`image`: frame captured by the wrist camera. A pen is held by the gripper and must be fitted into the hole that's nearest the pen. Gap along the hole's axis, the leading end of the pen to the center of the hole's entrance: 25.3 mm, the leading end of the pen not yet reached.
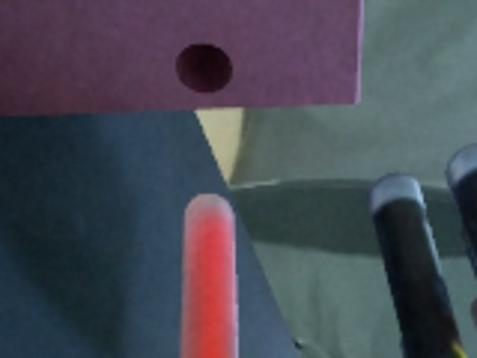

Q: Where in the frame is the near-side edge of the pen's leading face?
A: (211, 188)
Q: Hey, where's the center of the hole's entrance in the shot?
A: (204, 69)
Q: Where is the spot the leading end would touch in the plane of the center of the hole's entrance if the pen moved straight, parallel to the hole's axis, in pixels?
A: (220, 83)
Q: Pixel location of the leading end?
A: (209, 206)
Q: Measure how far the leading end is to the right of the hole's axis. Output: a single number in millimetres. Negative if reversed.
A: 2.9
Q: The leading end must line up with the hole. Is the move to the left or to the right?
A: Left
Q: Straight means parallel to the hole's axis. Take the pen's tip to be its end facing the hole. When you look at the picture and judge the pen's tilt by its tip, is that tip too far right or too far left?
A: The tip is too far left.
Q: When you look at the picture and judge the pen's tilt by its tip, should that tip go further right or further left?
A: The tip should go further right.
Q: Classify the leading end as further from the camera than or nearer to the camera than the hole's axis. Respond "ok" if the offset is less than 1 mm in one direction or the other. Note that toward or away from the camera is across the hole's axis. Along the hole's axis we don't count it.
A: Further
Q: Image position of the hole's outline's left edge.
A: (175, 65)
